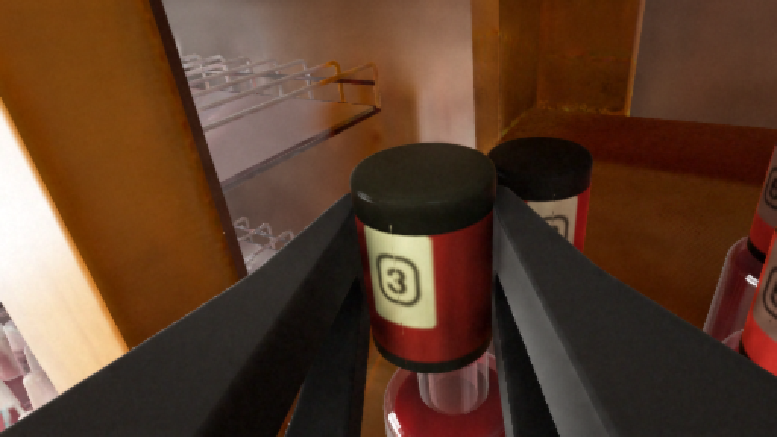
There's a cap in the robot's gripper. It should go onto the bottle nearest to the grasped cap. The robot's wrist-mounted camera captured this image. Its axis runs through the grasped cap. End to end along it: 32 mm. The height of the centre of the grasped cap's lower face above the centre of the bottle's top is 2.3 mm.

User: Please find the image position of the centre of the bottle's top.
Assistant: (450, 342)

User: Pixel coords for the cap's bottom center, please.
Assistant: (432, 328)

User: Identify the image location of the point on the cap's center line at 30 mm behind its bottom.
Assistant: (422, 177)

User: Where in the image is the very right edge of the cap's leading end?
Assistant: (492, 325)

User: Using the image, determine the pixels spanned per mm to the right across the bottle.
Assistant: 5.6

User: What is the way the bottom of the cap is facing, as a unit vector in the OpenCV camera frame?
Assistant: [0.09, 0.87, 0.49]

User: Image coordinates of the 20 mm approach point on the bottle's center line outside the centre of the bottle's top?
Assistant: (445, 250)

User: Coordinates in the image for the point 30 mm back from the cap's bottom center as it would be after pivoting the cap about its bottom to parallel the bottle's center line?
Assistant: (419, 179)

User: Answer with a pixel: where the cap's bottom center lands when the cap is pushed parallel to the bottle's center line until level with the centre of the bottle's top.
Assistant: (432, 337)

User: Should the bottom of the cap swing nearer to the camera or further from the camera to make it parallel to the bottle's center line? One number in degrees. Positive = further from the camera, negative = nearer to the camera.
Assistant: 1

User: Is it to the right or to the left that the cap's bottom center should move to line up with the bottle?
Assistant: right

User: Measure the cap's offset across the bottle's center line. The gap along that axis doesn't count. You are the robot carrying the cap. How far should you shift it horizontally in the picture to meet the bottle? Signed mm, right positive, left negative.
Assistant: +3.2 mm

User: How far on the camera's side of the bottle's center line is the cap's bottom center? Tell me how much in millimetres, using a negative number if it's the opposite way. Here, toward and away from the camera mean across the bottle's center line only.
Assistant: -1.5

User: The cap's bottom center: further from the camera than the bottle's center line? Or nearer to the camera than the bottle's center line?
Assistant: further

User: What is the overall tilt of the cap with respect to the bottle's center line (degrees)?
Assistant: 1°
